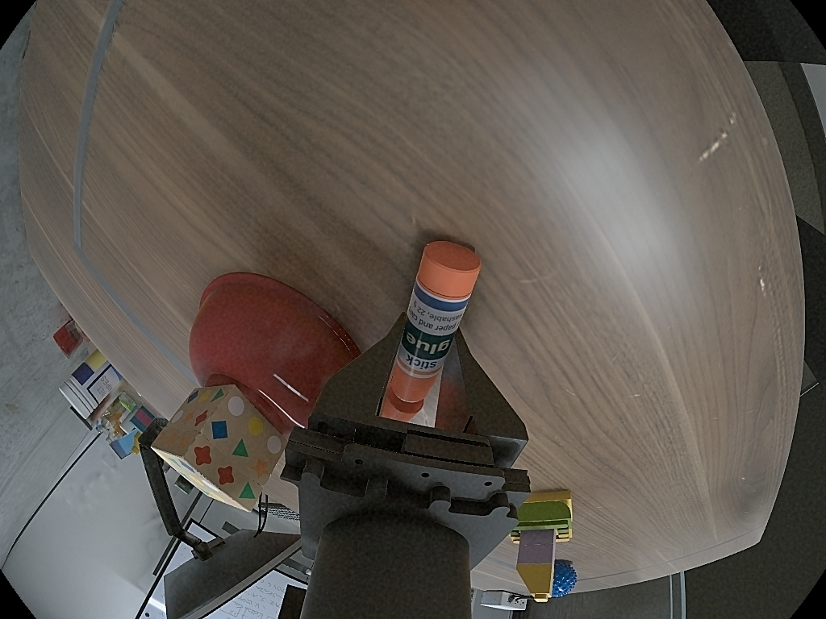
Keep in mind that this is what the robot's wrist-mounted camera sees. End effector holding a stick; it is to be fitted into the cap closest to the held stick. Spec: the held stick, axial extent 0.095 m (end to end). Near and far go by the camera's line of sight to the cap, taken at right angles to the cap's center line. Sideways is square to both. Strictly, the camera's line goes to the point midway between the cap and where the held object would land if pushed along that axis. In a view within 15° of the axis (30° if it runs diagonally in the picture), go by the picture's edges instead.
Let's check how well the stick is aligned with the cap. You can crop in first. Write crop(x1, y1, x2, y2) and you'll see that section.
crop(370, 280, 530, 440)
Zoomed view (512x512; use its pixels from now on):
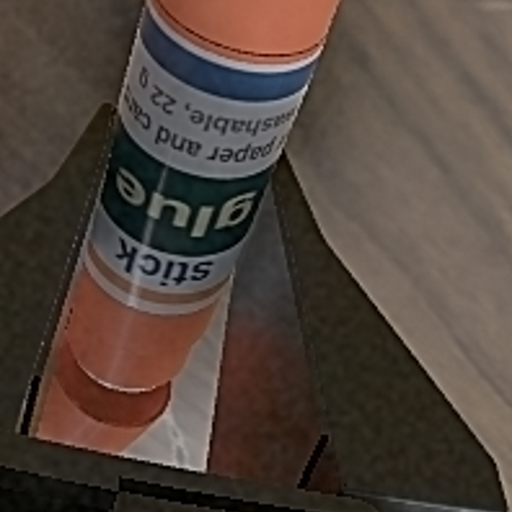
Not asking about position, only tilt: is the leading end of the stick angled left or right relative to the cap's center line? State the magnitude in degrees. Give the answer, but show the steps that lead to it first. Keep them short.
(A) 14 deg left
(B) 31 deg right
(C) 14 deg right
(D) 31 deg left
Leading end at [124, 349]
50 mm back along its center line: [188, 161]
If it were straight, that would be at [264, 195]
The difference has a component of 78.7 px left
At about 6.28 px/mm, that's 78.7 / 6.28 = 12.5 mm
Its tail end leans asin(12.5 / 50) = 14° that way, so its leading end points right
Answer: C
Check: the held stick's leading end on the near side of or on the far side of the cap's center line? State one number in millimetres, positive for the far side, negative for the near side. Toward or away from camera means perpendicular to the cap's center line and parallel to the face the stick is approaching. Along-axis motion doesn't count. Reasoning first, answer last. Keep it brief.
Leading end at [124, 349], cap at [113, 369]
Gap along the axis ≈ 4.8 mm
Pushed straight in, it lands at [113, 361]
Its miss has a component of 6.1 px to the far side
Scale that way ≈ 3.94 px/mm
Offset = 6.1 / 3.94 = 1.5 mm
Answer: 1.5
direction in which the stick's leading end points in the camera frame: [-0.21, 0.76, 0.62]
